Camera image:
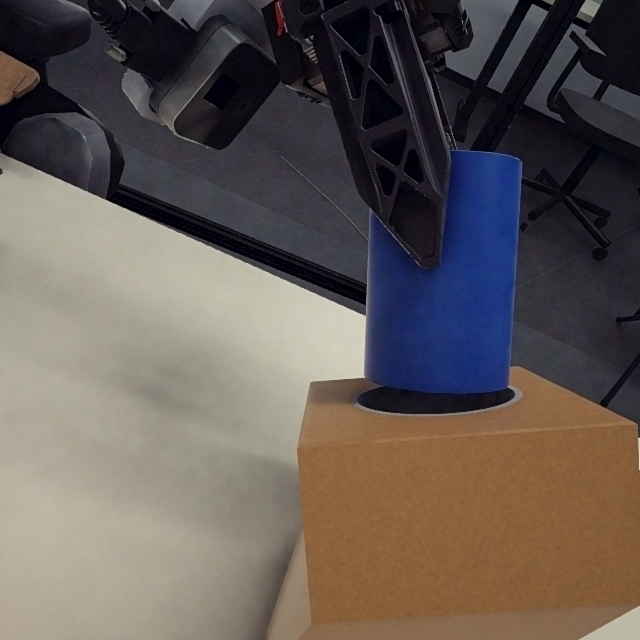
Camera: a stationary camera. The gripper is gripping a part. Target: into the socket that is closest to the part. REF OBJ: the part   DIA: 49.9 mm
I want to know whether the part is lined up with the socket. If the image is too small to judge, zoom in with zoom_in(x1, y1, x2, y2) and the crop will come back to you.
zoom_in(280, 150, 600, 470)
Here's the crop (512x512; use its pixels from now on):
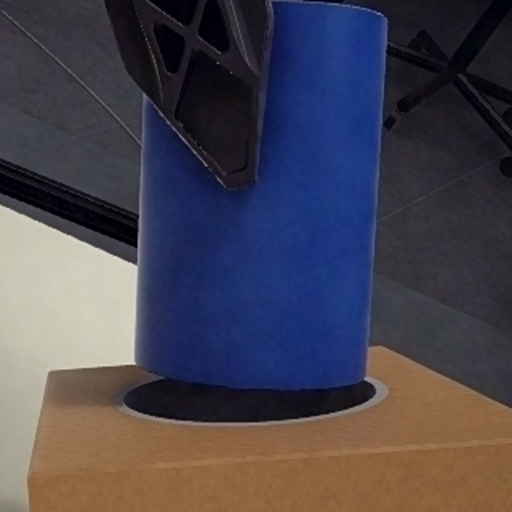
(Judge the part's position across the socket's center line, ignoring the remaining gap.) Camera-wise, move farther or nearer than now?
Nearer
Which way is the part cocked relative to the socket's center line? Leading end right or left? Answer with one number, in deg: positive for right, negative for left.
-6
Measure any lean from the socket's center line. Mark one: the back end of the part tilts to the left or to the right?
right
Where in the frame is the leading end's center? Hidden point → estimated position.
(247, 365)
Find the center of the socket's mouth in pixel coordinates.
(246, 392)
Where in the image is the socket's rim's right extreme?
(375, 387)
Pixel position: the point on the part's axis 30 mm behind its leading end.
(253, 230)
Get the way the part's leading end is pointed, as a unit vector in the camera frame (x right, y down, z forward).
[-0.03, 1.00, 0.09]
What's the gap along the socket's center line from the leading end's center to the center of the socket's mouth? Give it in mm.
5 mm
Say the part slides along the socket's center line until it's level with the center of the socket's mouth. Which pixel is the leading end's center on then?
(248, 388)
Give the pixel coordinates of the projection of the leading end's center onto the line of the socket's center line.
(244, 368)
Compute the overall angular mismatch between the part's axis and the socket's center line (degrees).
6°
